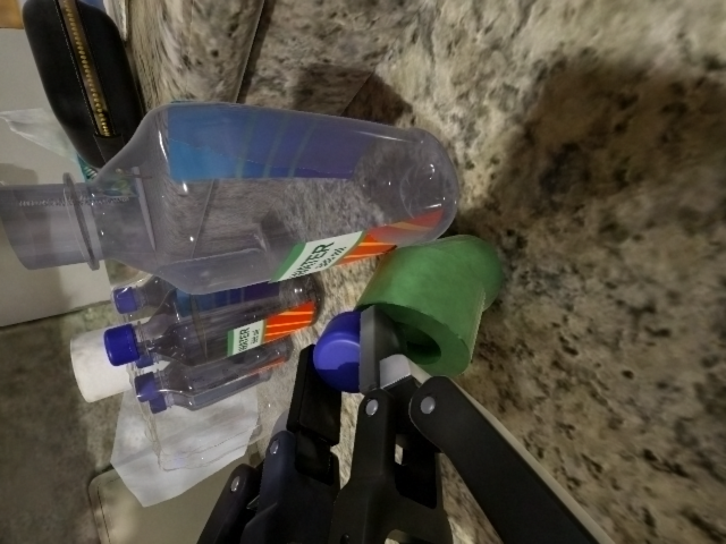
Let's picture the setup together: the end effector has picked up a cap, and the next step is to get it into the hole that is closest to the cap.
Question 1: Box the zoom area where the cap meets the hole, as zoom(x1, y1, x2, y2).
zoom(260, 190, 490, 420)
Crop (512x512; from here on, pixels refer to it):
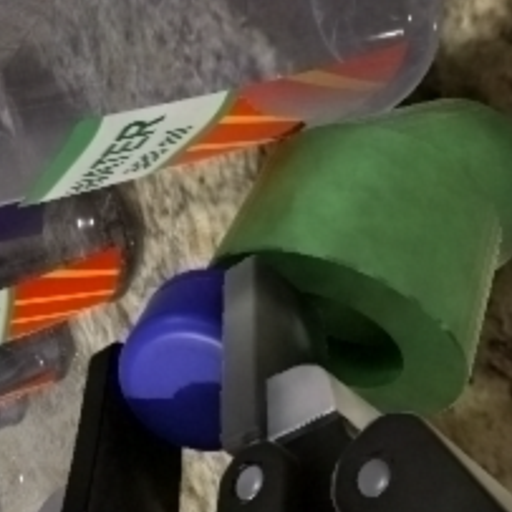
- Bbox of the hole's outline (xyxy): [251, 290, 403, 387]
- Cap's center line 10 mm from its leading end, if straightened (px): [195, 377]
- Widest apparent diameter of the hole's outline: 162 px
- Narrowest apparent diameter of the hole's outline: 78 px
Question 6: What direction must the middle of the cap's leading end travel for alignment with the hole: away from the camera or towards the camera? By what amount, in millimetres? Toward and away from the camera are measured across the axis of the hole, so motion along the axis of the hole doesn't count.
0.6 mm away
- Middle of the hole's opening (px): [324, 341]
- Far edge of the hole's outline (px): [306, 372]
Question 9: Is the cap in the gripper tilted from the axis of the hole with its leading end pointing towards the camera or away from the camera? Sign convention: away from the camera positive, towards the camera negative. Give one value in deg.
28
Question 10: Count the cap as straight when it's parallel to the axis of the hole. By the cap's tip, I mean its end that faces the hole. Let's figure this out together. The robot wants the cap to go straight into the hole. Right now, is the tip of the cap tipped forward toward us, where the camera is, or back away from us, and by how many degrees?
Back away from us, 28 degrees.
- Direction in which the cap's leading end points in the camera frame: [0.23, -0.36, 0.91]
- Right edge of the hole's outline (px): [399, 376]
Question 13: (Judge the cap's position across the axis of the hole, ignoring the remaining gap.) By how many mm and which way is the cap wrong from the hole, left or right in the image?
20.5 mm left
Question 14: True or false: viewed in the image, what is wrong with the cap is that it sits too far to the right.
False
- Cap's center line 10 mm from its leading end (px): [204, 364]
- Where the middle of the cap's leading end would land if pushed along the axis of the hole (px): [235, 298]
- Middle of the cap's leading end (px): [217, 334]
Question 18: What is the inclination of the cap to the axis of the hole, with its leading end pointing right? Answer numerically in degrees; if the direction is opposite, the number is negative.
-4
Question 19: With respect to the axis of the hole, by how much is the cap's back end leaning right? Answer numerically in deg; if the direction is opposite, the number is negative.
4
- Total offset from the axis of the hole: 20.5 mm
